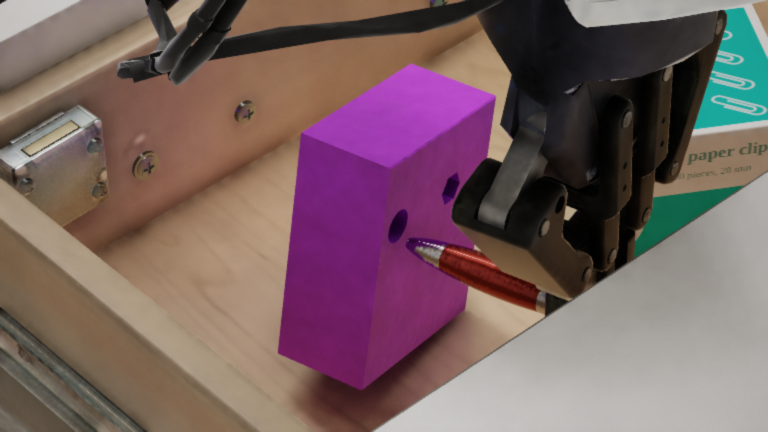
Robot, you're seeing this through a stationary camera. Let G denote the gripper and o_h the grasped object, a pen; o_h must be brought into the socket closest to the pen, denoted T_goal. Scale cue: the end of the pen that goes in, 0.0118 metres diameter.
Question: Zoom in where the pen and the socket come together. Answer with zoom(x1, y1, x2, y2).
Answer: zoom(330, 130, 510, 310)
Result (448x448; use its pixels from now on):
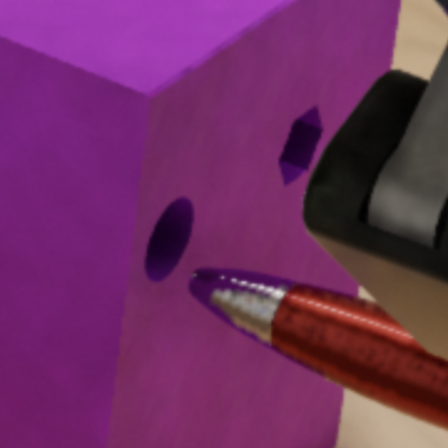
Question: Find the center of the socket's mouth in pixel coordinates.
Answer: (169, 239)
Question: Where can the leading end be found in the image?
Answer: (194, 280)
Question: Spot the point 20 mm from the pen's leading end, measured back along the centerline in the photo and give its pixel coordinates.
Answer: (319, 329)
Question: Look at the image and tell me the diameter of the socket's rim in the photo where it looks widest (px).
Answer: 91 px
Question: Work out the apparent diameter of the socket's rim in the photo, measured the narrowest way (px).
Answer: 37 px
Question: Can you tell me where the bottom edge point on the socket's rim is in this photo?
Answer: (152, 282)
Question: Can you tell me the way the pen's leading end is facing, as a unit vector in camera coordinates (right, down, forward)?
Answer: [-0.84, -0.33, 0.43]
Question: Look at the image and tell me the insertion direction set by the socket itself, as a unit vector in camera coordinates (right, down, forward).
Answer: [-0.84, -0.34, 0.42]
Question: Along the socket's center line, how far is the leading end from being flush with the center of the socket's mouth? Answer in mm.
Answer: 4.5 mm
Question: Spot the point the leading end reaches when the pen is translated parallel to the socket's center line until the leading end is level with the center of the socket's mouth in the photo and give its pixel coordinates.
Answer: (166, 268)
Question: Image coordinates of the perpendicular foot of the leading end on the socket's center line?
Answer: (197, 251)
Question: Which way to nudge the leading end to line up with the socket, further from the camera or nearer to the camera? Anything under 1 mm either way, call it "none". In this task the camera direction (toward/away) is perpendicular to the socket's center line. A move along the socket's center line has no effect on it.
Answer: nearer
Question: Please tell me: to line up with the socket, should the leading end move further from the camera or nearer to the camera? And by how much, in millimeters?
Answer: nearer, 2.7 mm
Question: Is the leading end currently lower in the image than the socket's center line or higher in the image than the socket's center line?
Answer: lower
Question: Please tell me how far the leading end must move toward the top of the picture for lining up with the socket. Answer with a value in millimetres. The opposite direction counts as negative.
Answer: +3.8
